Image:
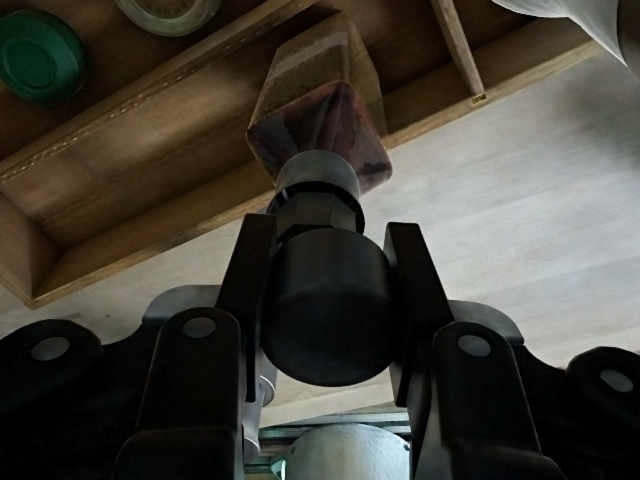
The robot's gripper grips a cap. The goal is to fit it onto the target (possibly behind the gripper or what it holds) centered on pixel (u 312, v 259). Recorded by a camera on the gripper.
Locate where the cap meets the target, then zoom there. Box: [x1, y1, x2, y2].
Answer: [200, 110, 470, 380]
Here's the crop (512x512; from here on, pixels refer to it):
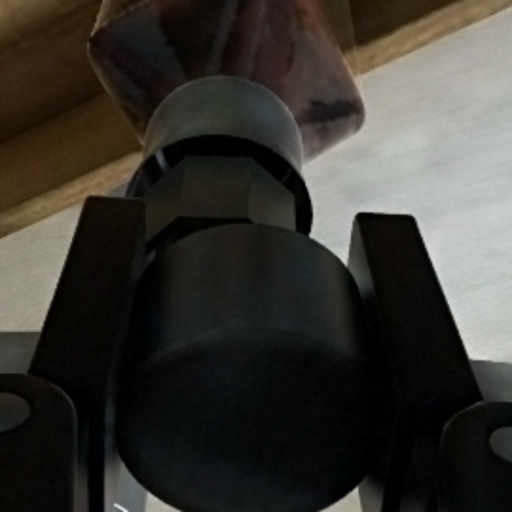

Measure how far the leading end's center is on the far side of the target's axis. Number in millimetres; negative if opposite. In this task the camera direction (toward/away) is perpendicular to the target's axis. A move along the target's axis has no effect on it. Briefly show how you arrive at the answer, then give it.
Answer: Leading end at [247, 321], target at [214, 283]
Gap along the axis ≈ 12.8 mm
Pushed straight on, it lands at [249, 252]
Its miss has a component of 32.3 px towards the camera
Scale that way ≈ 6.21 px/mm
Offset = 32.3 / 6.21 = 5.2 mm
So: -5.2

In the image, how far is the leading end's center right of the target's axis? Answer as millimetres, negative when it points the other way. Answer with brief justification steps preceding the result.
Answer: Leading end at [247, 321], target at [214, 283]
Gap along the axis ≈ 12.8 mm
Pushed straight on, it lands at [249, 252]
Its miss has a component of 33.6 px right
Scale that way ≈ 7.92 px/mm
Offset = 33.6 / 7.92 = 4.2 mm
So: +4.2
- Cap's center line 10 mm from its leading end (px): [247, 381]
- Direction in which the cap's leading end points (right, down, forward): [0.02, -0.57, 0.82]
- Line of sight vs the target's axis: 39 deg
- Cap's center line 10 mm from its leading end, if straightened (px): [245, 384]
